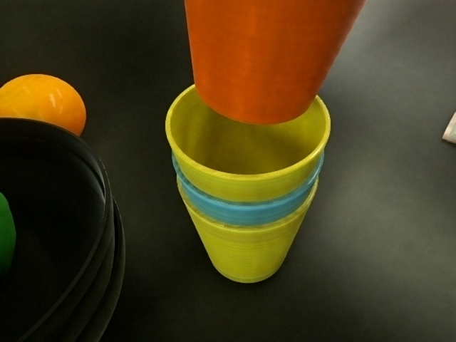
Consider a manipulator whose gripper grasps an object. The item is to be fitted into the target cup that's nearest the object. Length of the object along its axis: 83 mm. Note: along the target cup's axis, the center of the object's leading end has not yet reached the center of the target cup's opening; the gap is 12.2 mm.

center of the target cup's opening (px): (247, 117)
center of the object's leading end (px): (253, 88)
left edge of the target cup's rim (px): (170, 116)
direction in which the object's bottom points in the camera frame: [-0.10, 0.68, 0.73]
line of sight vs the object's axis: 56°
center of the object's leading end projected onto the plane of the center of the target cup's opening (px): (253, 109)
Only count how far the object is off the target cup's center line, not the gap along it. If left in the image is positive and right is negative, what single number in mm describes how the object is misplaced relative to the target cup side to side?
-2.9 mm
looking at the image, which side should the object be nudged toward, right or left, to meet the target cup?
left
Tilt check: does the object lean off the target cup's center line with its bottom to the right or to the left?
left
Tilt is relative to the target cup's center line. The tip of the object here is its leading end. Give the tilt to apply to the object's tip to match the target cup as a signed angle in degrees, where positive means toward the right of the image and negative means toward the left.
+8°
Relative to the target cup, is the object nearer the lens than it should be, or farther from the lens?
Farther
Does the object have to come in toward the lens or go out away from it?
in
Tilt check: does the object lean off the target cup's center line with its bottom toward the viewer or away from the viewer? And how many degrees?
1° toward
